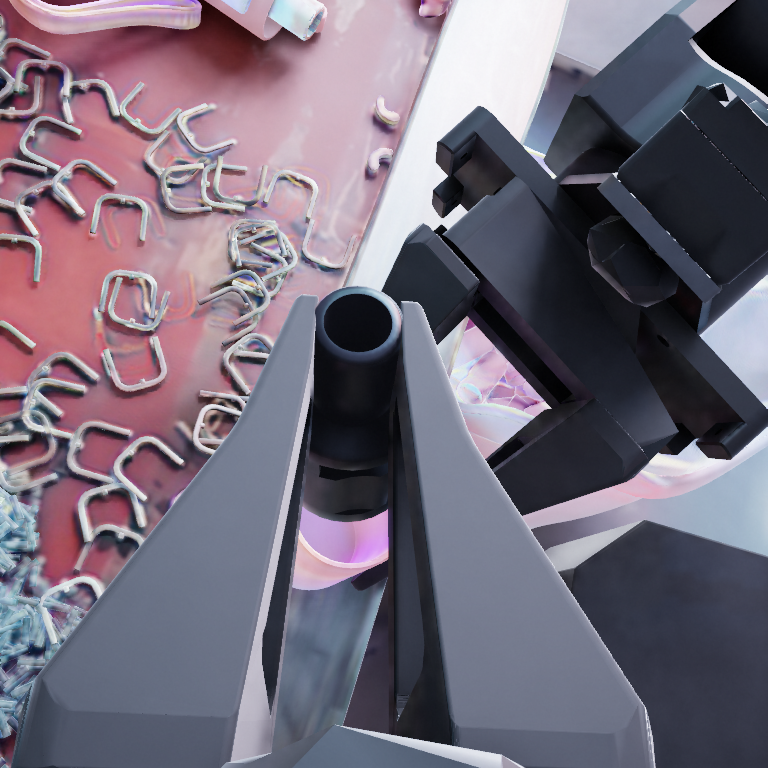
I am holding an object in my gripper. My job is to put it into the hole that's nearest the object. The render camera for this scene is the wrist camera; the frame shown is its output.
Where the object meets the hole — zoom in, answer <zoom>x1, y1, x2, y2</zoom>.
<zoom>120, 210, 590, 680</zoom>
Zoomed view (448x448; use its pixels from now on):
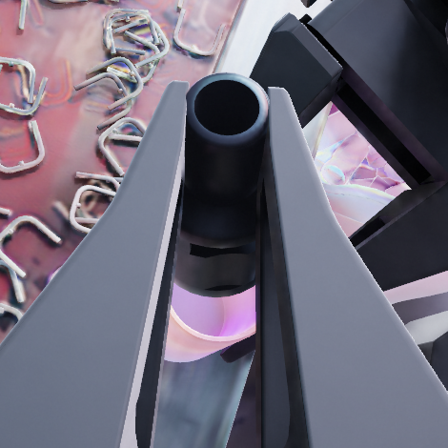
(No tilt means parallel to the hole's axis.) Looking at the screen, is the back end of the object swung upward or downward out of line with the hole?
upward
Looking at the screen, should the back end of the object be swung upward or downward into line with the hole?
downward
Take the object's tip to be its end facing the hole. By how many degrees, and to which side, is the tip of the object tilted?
10° to the right
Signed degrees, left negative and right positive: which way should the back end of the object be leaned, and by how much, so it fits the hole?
+10°
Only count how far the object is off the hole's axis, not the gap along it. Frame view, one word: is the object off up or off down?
up
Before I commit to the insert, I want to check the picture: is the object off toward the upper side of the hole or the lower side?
It's off toward the upper side in the picture.
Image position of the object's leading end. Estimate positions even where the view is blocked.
(215, 238)
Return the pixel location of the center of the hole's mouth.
(220, 280)
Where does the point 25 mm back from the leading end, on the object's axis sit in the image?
(220, 185)
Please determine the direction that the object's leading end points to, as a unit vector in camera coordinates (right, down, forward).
[-0.07, 0.47, 0.88]
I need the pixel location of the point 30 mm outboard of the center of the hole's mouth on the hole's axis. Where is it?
(250, 257)
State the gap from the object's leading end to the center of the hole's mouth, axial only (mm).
33
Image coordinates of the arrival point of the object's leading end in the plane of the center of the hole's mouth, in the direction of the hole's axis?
(188, 266)
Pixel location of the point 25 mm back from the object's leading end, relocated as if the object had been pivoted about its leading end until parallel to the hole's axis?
(243, 208)
